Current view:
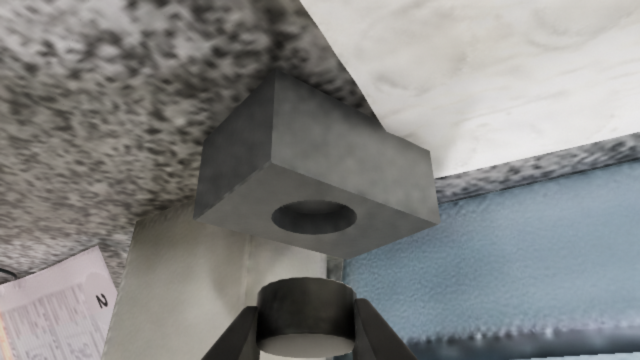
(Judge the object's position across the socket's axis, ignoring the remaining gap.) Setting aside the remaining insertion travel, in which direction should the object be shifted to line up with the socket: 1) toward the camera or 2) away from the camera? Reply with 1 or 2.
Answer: 2
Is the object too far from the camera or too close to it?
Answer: Too close to the camera, by 16.6 mm.
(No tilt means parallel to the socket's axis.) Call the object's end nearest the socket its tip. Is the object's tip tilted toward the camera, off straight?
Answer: No.
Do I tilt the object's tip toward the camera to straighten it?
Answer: Yes.
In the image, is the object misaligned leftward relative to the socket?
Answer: Yes
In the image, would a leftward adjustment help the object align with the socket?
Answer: No
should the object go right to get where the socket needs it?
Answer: yes
